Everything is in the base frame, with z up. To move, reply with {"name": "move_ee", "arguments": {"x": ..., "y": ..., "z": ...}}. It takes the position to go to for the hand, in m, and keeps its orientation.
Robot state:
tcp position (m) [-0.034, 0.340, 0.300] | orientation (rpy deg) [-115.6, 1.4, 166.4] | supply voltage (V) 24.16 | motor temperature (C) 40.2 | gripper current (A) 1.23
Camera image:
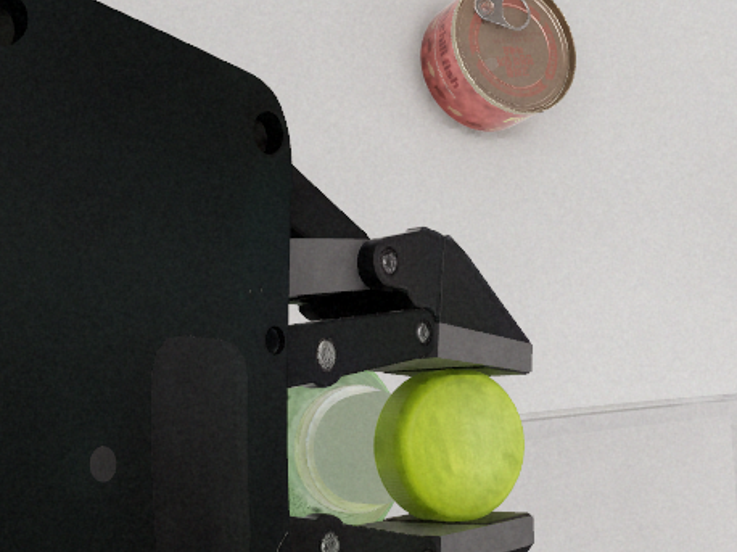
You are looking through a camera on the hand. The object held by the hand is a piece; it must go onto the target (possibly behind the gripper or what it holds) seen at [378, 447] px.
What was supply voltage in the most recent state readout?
24.16 V
